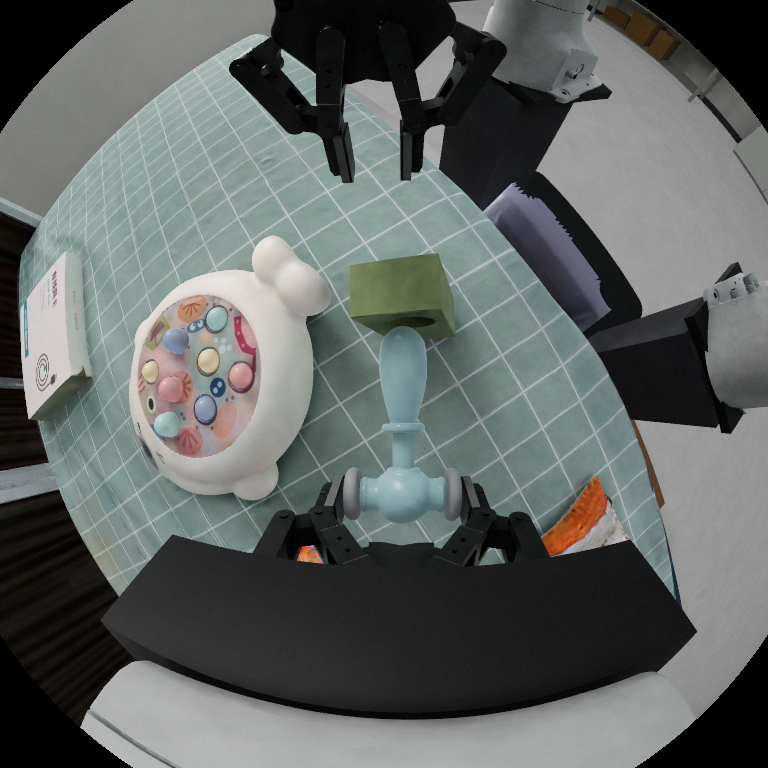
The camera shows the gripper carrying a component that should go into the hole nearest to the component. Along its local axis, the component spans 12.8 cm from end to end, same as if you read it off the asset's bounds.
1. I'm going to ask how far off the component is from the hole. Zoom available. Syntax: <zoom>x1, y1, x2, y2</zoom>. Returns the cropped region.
<zoom>300, 260, 510, 470</zoom>
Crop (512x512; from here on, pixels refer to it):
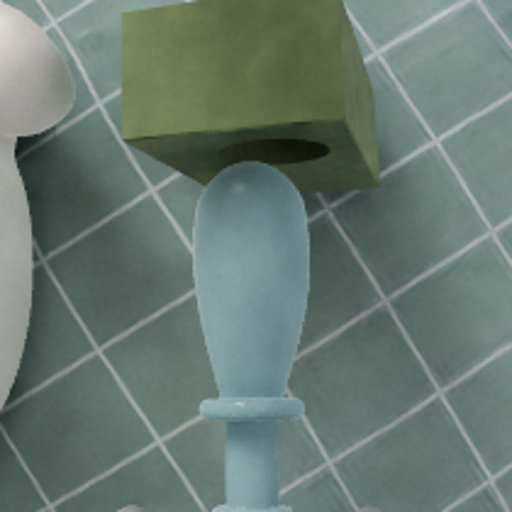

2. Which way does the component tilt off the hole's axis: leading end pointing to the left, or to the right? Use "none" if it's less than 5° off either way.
none

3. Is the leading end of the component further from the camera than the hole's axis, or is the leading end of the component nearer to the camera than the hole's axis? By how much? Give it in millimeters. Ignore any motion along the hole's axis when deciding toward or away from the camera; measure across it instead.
Can't tell exactly from this view: probably between 2.0 mm nearer and 10.0 mm further. I'd look again from closer, or from another side.

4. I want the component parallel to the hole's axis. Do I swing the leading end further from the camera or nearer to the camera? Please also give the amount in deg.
7° nearer

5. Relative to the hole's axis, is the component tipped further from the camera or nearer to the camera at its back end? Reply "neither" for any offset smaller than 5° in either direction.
Nearer

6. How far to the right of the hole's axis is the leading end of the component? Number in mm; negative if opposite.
-6.2

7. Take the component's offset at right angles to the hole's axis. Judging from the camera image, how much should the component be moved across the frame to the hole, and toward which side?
6.2 mm toward the right

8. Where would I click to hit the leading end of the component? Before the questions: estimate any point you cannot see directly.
[249, 164]

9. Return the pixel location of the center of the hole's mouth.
[272, 152]

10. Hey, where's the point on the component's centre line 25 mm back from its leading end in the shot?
[250, 253]

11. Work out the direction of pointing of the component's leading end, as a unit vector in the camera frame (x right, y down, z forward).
[0.01, -0.99, 0.14]

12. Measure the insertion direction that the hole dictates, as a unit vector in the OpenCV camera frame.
[-0.02, -1.00, 0.03]

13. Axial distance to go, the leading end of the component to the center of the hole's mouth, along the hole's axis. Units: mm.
1.4 mm

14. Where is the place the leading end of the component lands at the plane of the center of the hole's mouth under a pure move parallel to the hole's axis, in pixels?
[249, 159]

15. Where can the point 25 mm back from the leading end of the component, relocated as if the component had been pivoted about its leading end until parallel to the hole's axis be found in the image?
[252, 254]

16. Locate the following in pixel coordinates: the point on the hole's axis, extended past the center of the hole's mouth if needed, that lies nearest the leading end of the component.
[272, 157]
